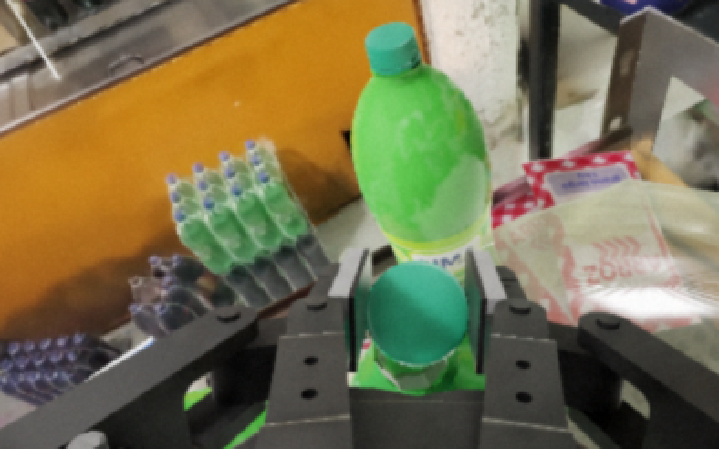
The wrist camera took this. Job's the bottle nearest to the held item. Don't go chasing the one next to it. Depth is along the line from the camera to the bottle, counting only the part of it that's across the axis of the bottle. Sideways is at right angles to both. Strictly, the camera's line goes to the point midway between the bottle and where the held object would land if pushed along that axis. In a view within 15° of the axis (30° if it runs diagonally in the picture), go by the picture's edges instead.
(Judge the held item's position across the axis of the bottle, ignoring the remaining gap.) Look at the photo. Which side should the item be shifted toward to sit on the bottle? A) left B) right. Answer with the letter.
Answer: A
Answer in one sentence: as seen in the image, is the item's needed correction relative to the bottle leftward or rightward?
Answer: Its needed correction is leftward.
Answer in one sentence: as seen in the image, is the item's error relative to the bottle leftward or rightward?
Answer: Its error is rightward.
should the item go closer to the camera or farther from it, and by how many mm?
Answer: farther from the camera, 3.0 mm
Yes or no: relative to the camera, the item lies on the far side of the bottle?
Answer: No
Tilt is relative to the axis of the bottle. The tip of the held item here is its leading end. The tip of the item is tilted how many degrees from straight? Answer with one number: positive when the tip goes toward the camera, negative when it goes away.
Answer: -24.4°
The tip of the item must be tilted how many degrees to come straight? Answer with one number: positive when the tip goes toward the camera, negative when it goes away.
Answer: +24.4°
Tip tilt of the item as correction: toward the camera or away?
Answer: As correction, the tip should be tilted 24.4° toward the camera.
